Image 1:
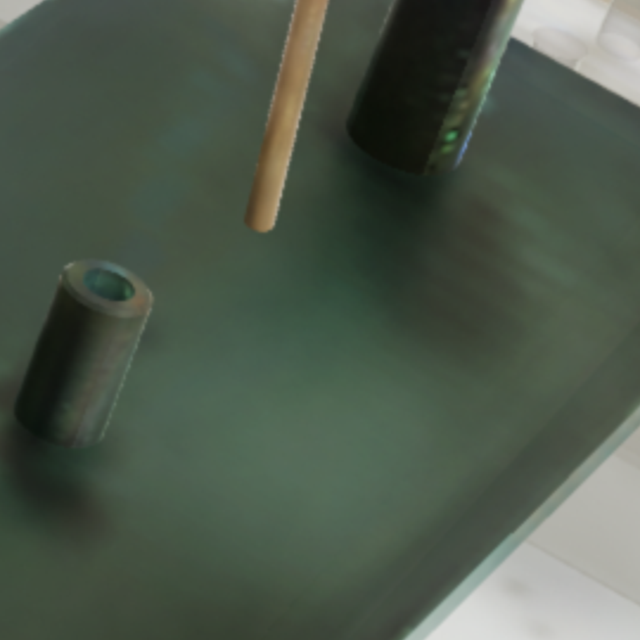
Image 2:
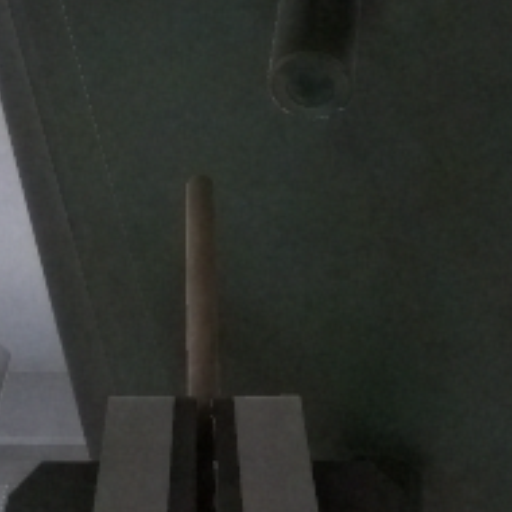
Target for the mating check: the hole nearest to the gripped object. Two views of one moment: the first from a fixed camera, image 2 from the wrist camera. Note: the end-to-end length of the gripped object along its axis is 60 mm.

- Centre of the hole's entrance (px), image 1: [108, 284]
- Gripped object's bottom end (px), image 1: [258, 225]
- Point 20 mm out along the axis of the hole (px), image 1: [182, 84]
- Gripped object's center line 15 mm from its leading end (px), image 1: [297, 62]
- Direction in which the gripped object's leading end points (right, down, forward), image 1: [-0.22, 0.86, 0.47]
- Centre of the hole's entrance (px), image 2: [310, 87]
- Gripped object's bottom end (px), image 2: [200, 183]
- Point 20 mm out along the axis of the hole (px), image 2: [293, 231]
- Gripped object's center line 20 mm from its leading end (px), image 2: [202, 344]
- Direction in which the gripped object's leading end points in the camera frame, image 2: [0.04, -0.59, 0.81]
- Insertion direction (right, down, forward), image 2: [0.16, -0.58, 0.79]
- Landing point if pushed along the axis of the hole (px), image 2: [213, 112]
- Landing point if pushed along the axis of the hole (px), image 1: [218, 328]
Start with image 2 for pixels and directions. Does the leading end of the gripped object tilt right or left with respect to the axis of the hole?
Left
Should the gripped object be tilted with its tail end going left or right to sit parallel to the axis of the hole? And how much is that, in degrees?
7.3° left
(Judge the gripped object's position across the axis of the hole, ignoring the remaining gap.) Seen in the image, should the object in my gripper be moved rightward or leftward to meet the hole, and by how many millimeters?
Rightward, 8.6 mm
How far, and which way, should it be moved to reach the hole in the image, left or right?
8.6 mm right
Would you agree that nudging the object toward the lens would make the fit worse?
No
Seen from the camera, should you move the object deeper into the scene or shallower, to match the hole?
Shallower
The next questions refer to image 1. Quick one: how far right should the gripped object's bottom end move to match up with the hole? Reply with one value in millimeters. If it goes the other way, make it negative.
-9.8
